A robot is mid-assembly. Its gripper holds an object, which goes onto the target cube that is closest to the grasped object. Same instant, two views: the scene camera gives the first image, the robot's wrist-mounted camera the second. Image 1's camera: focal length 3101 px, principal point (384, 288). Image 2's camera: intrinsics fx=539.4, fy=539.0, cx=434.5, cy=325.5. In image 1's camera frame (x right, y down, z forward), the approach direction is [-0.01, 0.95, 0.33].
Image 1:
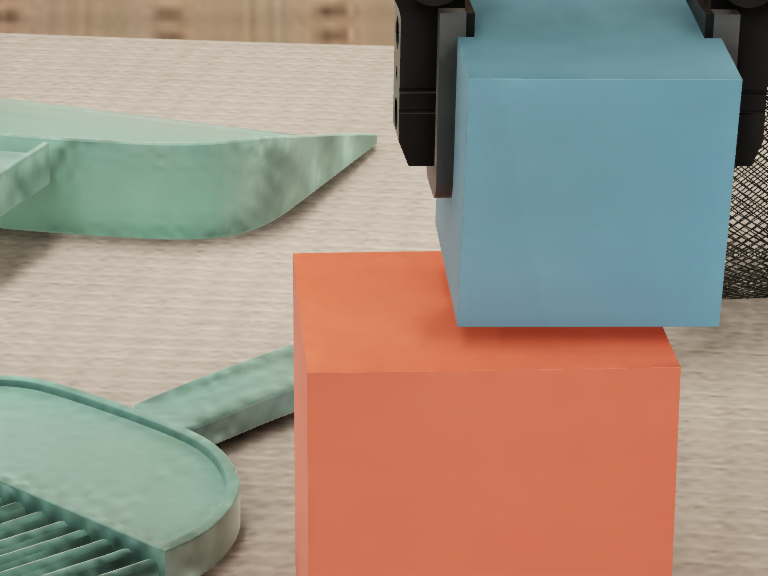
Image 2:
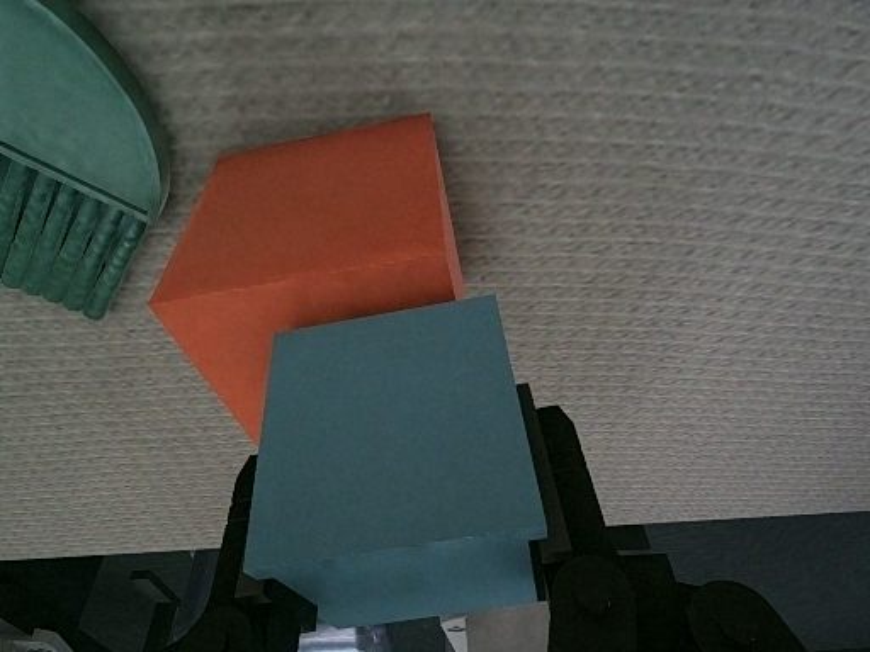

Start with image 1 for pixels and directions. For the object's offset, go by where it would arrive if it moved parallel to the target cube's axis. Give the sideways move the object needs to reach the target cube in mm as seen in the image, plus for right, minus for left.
-19 mm

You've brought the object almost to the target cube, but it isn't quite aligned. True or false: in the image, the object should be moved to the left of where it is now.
True

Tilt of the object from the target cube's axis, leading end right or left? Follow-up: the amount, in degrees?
Left, 2°

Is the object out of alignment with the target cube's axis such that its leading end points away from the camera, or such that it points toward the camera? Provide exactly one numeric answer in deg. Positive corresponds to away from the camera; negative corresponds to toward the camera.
5

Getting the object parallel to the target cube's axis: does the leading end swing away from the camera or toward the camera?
Toward

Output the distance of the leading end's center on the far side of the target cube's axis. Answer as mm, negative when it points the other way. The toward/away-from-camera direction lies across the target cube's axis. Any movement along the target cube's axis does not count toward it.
4

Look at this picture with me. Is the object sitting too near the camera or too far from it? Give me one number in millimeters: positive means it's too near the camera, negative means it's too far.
-4 mm

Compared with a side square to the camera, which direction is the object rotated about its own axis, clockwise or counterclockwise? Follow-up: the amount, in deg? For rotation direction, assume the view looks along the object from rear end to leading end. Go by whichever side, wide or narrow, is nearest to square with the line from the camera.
Counterclockwise, 9°

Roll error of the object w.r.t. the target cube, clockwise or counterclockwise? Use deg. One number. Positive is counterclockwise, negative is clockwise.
0
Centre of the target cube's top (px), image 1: (476, 305)
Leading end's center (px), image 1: (572, 273)
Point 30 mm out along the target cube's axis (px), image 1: (479, 158)
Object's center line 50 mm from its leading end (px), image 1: (587, 32)
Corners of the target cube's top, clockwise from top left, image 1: (290, 252), (629, 247), (682, 364), (305, 370)
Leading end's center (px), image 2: (407, 376)
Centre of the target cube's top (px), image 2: (339, 375)
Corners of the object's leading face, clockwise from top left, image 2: (272, 333), (495, 292), (510, 410), (342, 438)
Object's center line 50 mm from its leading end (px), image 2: (420, 587)
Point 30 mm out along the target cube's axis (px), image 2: (329, 477)
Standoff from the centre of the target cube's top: 6 mm
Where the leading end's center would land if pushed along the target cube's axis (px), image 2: (406, 359)
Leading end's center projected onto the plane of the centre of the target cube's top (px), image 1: (571, 300)

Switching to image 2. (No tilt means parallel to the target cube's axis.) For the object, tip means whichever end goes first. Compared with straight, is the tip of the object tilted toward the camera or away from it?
The tip is tilted 5° toward the camera.

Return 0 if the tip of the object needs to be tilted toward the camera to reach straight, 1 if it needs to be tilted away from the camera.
1
